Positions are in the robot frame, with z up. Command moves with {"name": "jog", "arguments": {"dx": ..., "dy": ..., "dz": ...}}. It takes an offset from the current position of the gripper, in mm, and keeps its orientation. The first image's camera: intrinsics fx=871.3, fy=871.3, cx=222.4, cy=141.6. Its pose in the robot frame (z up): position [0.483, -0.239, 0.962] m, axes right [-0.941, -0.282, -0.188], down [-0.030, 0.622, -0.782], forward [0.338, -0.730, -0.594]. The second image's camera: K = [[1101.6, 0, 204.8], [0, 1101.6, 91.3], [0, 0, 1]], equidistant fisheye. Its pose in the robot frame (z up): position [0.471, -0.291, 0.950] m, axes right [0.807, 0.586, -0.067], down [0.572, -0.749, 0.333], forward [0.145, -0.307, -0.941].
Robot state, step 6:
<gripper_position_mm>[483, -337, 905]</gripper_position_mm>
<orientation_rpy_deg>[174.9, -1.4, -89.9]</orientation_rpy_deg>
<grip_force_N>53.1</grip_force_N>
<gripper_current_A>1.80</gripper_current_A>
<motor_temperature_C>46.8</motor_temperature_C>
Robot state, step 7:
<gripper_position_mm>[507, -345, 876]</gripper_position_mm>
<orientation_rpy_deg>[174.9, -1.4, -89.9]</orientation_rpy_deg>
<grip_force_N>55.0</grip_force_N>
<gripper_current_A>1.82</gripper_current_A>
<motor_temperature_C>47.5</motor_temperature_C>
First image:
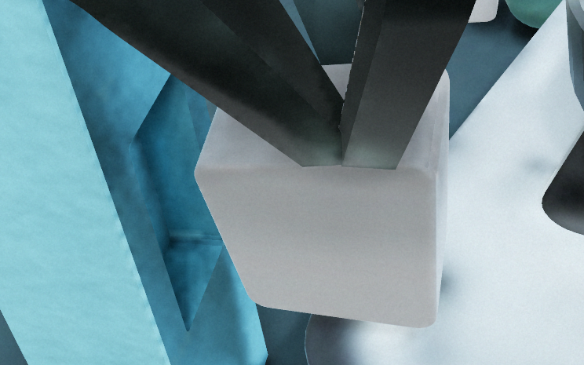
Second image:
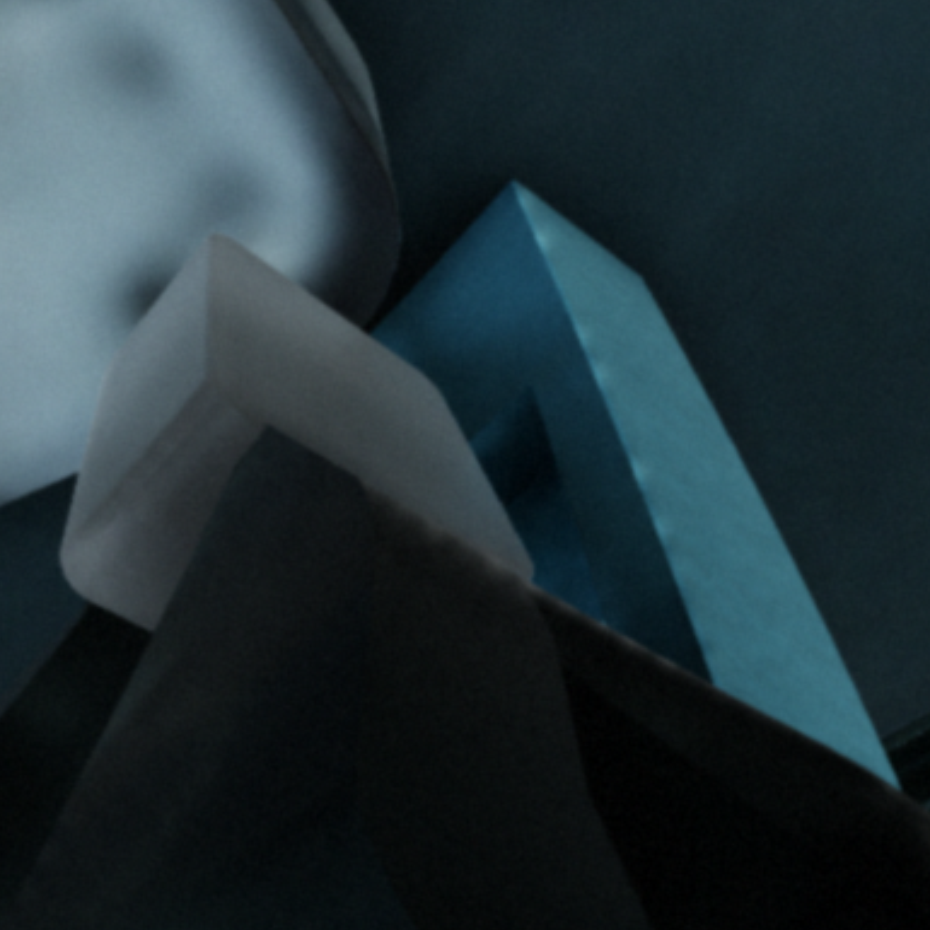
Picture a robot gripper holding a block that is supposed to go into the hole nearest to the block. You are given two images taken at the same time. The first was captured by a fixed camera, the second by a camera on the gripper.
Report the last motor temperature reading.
47.5 C

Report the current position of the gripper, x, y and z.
[507, -345, 876]

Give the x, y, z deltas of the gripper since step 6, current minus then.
[24, -8, -29]
